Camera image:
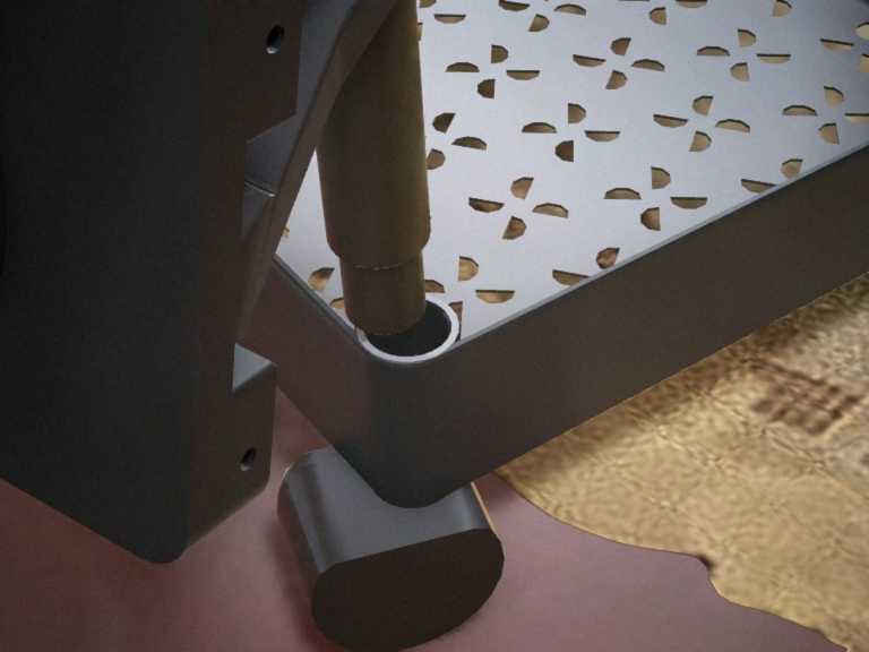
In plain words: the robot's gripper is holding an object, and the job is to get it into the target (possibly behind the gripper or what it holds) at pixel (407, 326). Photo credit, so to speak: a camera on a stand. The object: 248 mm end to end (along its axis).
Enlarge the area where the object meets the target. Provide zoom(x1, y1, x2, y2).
zoom(170, 90, 540, 460)
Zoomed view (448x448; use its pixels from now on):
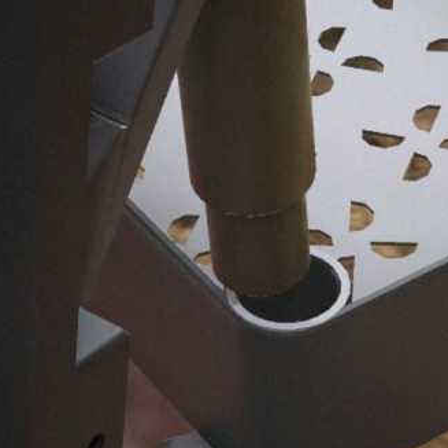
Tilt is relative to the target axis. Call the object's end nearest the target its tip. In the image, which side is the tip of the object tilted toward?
Right
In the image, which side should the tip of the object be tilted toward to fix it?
Left
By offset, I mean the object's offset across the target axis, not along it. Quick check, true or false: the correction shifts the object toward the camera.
True
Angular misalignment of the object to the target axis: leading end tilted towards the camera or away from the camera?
Away
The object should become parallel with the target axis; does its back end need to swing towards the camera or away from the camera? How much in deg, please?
4° away
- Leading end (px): [261, 263]
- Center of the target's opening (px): [288, 286]
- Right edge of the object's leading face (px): [310, 260]
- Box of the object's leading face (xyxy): [212, 228, 310, 299]
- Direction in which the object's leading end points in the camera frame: [0.05, 0.69, 0.73]
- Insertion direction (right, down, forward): [0.01, 0.74, 0.67]
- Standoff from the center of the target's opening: 3.2 mm
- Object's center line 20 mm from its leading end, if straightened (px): [256, 149]
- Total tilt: 5°
